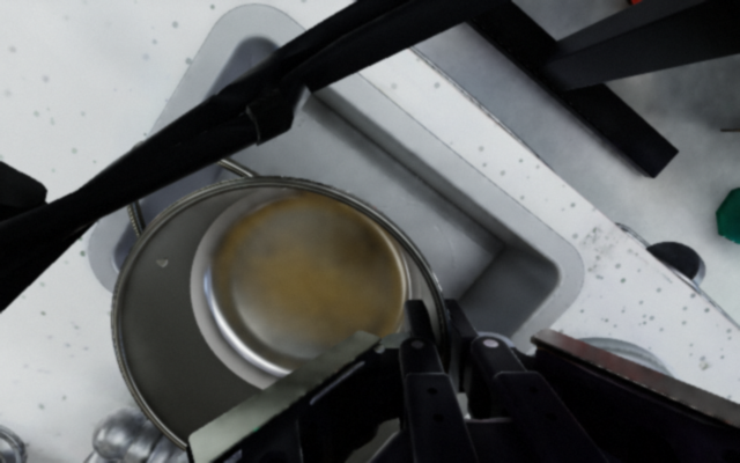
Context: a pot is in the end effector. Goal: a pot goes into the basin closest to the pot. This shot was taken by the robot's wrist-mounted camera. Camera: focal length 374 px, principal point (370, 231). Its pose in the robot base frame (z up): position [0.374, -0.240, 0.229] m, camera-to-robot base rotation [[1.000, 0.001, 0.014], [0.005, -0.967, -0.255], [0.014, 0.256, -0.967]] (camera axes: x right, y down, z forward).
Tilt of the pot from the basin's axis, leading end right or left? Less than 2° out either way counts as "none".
right
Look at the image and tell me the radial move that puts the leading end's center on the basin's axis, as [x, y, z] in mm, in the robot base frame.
[14.4, 2.7, 0.0]
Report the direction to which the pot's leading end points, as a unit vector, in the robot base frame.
[0.07, -0.03, -1.00]
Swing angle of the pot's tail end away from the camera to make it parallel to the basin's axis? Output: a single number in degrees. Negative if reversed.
0
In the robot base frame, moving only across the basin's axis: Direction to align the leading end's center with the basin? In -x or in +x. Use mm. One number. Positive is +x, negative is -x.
14
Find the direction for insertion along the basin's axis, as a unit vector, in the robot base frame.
[0.00, 0.00, -1.00]
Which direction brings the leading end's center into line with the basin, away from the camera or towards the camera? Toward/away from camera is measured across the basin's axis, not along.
towards
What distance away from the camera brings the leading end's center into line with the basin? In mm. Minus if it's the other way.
-6
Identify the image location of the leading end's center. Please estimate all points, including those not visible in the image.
(310, 287)
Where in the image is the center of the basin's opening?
(339, 270)
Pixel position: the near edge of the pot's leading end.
(334, 196)
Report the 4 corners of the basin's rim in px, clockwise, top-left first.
(249, 21), (571, 276), (405, 452), (101, 264)
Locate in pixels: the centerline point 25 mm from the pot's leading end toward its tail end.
(300, 307)
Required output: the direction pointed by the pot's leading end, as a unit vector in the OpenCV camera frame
[0.05, -0.23, 0.97]
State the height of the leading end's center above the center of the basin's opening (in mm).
19
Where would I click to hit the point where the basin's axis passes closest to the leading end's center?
(337, 283)
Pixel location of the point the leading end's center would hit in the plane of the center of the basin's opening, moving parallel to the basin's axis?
(315, 274)
